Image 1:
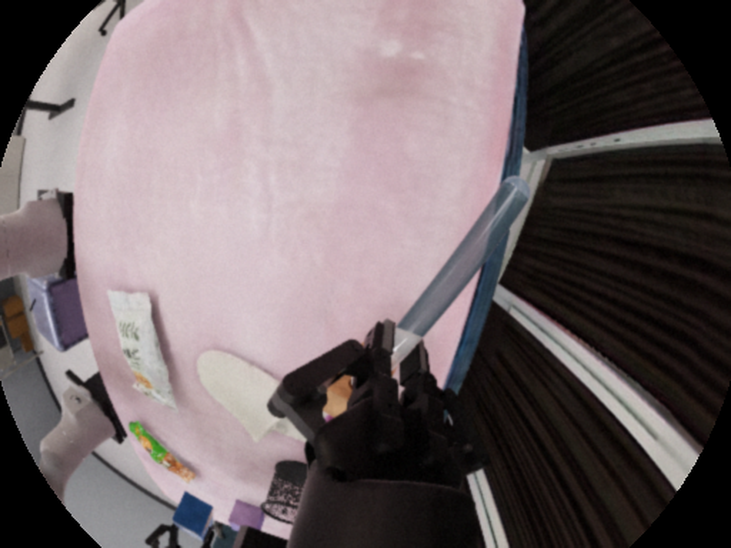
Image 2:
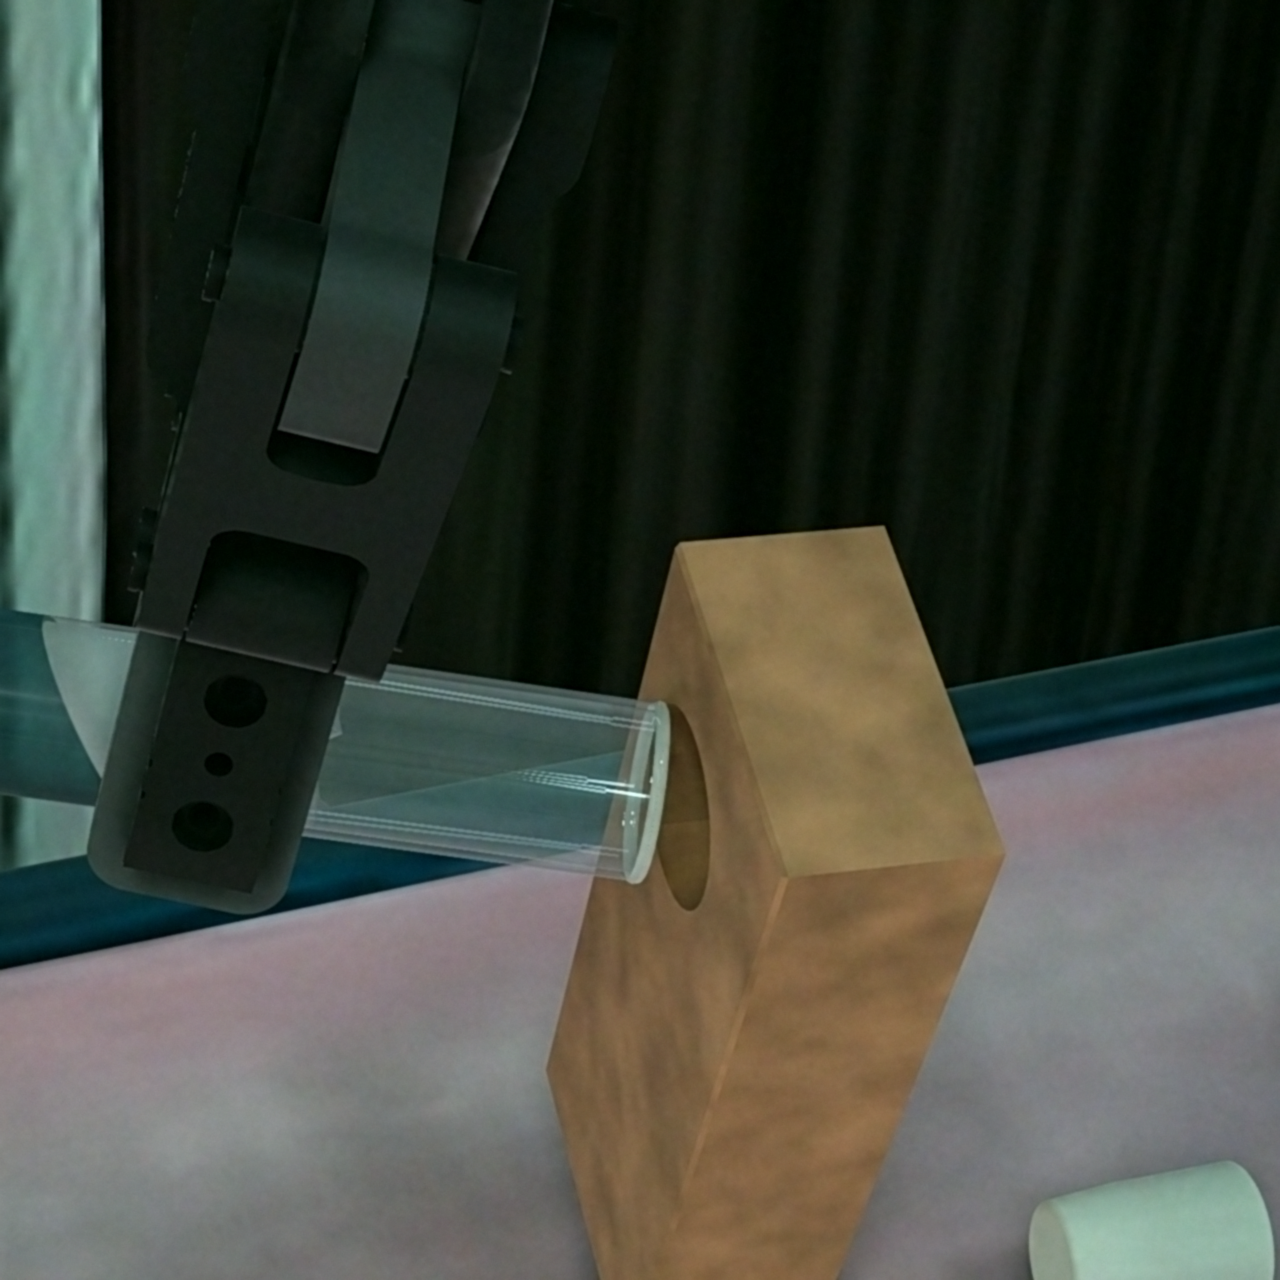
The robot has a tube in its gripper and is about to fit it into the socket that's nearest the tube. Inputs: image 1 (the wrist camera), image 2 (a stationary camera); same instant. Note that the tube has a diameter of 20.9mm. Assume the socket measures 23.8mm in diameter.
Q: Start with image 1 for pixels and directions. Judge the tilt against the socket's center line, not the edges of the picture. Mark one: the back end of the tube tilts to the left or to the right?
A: right
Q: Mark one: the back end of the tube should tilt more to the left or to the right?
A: left
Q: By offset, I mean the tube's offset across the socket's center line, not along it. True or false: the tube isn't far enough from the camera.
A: True
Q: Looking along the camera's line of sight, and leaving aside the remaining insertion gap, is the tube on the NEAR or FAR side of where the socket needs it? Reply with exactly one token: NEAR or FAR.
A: NEAR
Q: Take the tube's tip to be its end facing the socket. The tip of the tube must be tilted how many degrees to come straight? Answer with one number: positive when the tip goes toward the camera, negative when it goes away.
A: +4°
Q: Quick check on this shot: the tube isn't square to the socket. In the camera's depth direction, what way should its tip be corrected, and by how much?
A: Toward the camera, 4°
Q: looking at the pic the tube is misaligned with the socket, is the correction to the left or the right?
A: to the right
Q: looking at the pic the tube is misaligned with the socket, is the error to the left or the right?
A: to the left
